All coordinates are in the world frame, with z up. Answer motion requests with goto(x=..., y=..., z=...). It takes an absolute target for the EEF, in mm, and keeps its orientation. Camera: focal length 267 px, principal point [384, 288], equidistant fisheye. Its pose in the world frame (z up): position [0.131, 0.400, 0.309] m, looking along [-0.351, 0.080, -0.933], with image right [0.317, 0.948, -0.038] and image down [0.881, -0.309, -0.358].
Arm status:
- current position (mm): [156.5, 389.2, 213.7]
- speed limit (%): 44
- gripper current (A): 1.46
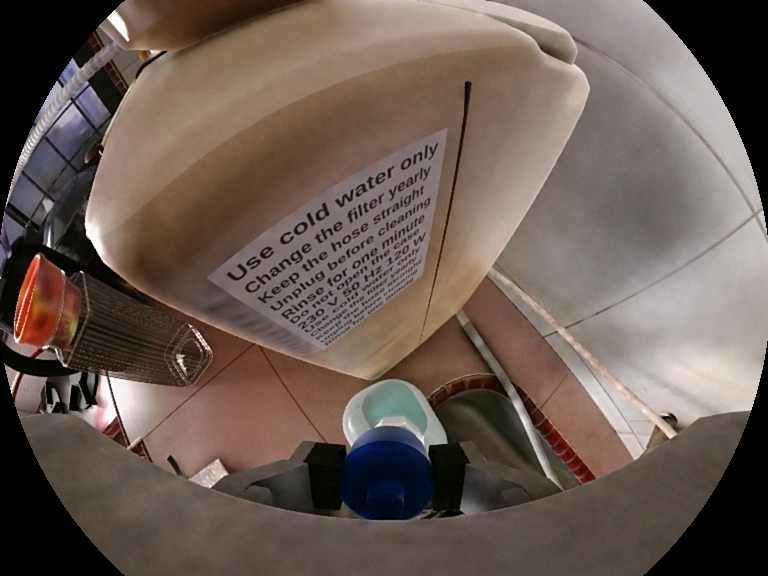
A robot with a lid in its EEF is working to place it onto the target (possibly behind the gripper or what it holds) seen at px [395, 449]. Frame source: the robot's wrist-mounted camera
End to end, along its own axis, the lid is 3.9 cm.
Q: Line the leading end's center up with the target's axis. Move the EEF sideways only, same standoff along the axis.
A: goto(x=153.9, y=393.0, z=213.7)

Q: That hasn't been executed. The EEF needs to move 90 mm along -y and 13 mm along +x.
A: goto(x=169.5, y=299.2, z=213.7)
